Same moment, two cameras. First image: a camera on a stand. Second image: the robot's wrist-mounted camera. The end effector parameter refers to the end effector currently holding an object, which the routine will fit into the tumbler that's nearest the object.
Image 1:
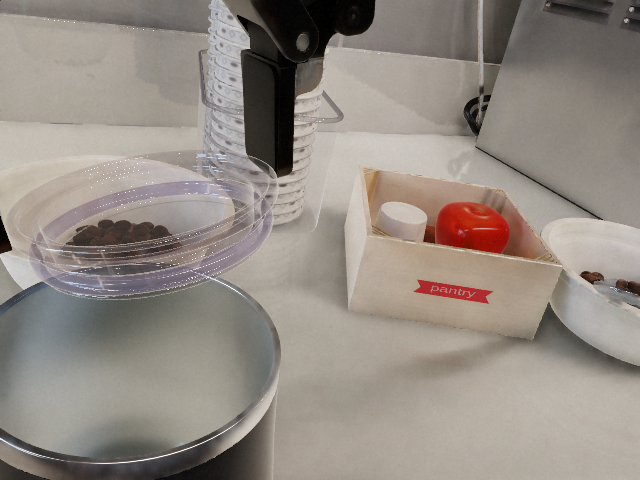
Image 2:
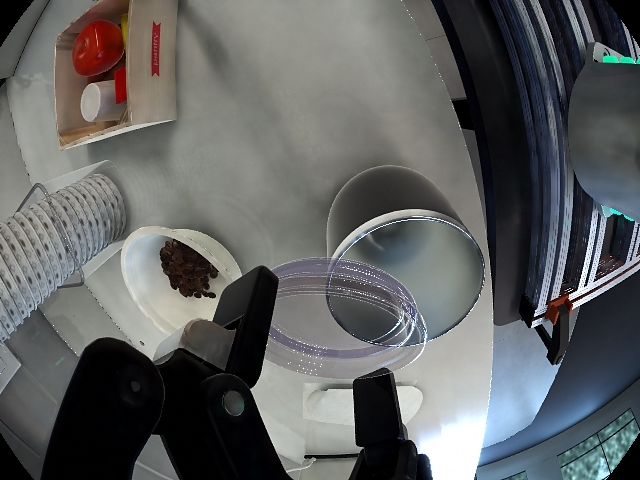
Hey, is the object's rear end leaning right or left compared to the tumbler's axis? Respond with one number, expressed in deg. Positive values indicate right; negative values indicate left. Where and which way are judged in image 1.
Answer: -12

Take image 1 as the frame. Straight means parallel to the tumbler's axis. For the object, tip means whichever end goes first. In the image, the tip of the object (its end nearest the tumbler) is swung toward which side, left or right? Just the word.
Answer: right

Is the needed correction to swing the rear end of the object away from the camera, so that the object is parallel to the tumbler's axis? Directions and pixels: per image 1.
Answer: No

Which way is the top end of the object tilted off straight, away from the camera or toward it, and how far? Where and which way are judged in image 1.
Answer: Away from the camera, 5 degrees

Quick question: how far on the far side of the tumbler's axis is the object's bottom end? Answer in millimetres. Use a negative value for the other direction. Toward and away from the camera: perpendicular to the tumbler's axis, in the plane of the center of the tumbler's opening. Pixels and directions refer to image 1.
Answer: 34.6

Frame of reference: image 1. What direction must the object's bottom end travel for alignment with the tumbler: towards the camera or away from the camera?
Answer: Towards
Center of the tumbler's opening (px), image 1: [135, 339]
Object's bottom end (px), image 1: [159, 240]
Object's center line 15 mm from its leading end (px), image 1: [149, 196]
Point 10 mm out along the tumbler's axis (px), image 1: [135, 309]
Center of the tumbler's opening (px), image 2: [408, 294]
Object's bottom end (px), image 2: [332, 312]
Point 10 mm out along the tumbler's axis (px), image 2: [412, 308]
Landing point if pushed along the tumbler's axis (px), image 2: [334, 297]
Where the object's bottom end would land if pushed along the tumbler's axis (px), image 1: [158, 268]

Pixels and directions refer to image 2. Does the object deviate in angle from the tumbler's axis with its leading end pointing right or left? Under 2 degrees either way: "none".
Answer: Right

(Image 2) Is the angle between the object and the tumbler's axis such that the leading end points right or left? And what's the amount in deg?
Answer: Right, 3 degrees
